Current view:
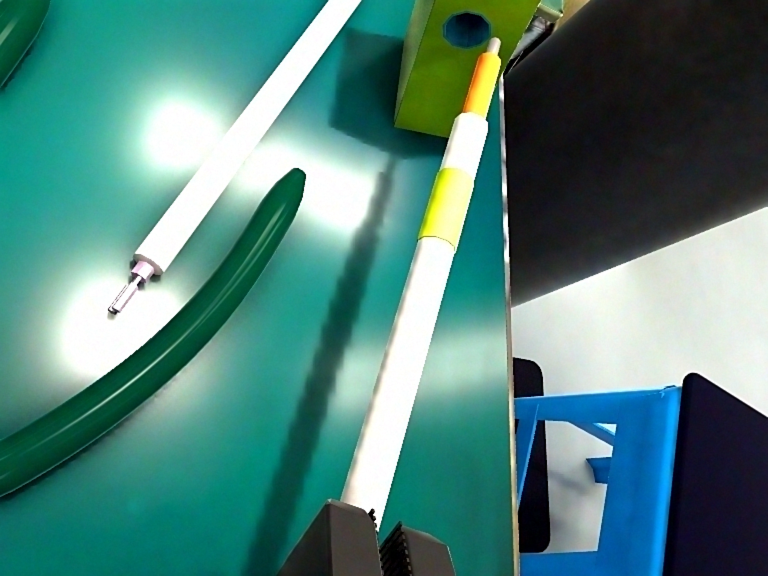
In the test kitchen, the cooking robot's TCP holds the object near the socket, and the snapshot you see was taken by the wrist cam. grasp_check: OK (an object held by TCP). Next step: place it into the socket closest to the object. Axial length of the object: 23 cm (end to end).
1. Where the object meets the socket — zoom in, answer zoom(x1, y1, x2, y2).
zoom(420, 0, 580, 160)
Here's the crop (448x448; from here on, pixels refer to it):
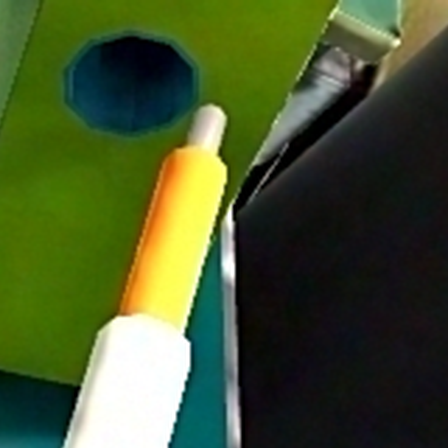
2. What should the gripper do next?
Swing the object's rear end 9° to the right and 3° further from the camera, pivoting on its leading end. Move the object 6.9 mm to the left. Then slide it straight in.
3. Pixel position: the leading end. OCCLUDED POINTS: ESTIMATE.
(211, 115)
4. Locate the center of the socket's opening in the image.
(131, 85)
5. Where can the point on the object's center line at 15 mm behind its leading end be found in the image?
(172, 248)
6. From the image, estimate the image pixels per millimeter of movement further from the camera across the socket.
8.8
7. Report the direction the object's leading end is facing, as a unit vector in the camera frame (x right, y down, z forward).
[0.28, -0.88, 0.39]
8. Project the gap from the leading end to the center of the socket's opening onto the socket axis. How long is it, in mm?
2.7 mm
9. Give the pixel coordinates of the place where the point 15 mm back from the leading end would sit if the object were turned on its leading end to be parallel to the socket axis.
(202, 258)
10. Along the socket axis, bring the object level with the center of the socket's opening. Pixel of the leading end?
(212, 90)
